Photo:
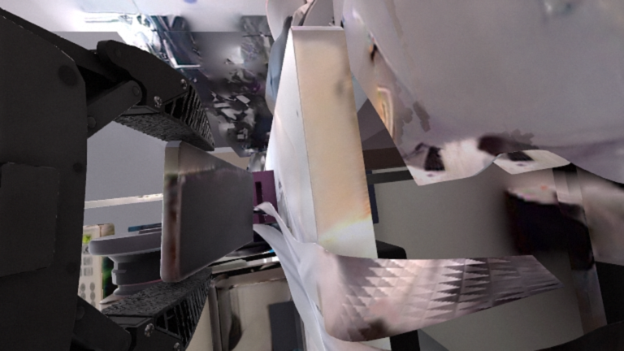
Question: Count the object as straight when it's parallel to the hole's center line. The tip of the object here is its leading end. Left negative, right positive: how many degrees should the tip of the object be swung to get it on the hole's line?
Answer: -13°
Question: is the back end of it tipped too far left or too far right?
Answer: left
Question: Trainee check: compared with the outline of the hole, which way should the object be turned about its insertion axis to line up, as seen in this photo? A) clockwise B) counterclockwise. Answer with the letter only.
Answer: B
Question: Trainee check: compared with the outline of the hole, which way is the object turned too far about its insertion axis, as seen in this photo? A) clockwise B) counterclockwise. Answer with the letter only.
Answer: A
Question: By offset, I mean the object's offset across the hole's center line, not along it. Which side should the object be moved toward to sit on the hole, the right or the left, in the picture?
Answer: right
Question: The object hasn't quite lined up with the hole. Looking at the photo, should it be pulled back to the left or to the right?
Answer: It should be pulled back to the right.
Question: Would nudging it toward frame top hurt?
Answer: No
